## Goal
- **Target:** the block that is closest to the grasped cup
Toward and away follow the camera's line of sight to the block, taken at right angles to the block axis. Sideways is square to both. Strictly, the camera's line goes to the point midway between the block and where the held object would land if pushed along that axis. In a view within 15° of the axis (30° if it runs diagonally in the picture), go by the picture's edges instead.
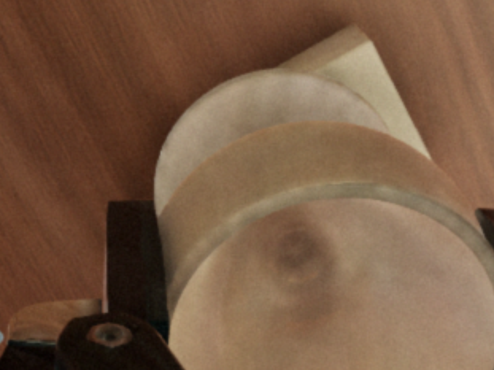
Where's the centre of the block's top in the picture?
[331, 153]
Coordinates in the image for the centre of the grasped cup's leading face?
[274, 182]
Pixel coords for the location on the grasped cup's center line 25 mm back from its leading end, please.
[295, 243]
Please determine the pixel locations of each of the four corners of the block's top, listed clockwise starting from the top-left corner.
[216, 125], [371, 38], [444, 181], [294, 259]
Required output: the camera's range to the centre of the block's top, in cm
20.6 cm
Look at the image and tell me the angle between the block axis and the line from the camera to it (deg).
21.1
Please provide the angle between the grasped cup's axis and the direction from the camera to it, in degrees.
23.4
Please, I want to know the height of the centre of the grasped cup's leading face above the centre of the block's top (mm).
4
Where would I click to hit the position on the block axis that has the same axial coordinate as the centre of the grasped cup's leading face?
[335, 159]
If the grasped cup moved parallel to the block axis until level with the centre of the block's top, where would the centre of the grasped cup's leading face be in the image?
[271, 175]
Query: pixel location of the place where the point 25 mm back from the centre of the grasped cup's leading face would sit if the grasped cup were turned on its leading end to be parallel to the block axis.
[297, 236]
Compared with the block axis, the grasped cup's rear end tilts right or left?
left
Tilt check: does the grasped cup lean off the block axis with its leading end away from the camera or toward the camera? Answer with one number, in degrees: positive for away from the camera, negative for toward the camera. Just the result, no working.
-2.2
